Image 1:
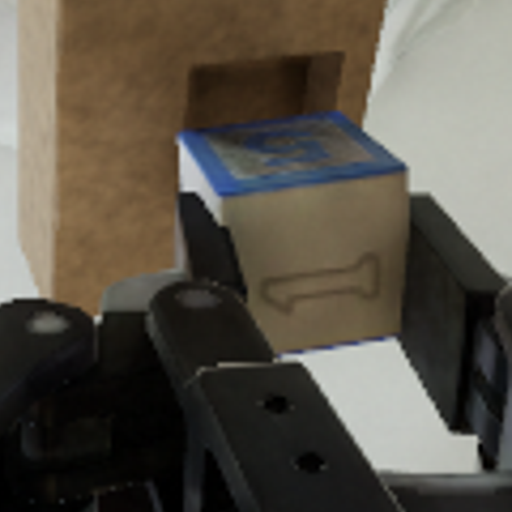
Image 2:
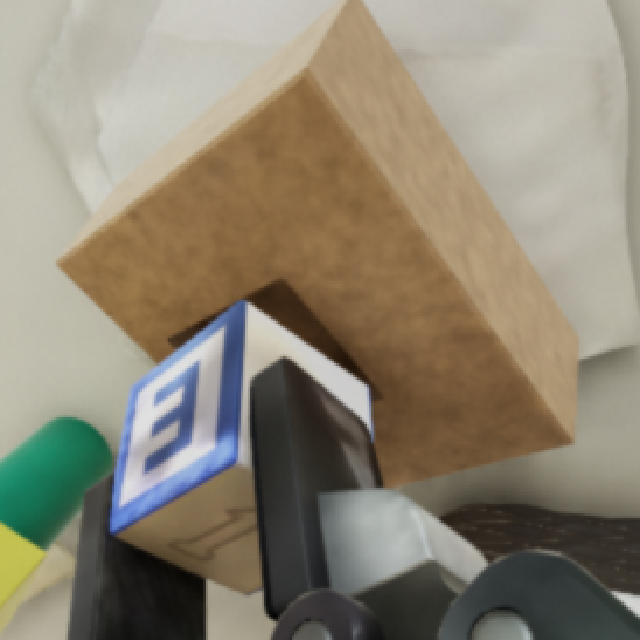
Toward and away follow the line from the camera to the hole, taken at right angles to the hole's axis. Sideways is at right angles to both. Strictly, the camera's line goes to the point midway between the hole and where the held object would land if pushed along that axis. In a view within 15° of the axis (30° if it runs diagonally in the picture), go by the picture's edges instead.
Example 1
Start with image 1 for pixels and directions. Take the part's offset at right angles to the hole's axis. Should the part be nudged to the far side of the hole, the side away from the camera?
No

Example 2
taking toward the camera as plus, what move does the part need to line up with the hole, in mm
+2.0 mm

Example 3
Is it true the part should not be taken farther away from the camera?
Yes

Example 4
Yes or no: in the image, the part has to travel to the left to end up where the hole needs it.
No

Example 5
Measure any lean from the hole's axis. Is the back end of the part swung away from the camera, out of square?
No

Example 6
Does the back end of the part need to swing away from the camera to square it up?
Yes

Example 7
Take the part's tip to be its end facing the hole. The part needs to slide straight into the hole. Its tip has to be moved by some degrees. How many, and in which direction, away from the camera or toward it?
16 degrees, toward the camera.

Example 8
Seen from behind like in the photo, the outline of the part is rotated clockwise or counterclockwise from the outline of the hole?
counterclockwise

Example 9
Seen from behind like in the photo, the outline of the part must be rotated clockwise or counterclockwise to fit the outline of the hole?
clockwise

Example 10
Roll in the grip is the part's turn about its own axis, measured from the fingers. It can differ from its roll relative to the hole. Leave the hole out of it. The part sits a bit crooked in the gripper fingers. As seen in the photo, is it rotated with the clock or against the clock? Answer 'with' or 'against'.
against

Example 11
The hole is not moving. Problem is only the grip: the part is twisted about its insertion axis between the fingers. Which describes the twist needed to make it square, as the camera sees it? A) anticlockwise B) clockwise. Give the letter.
B
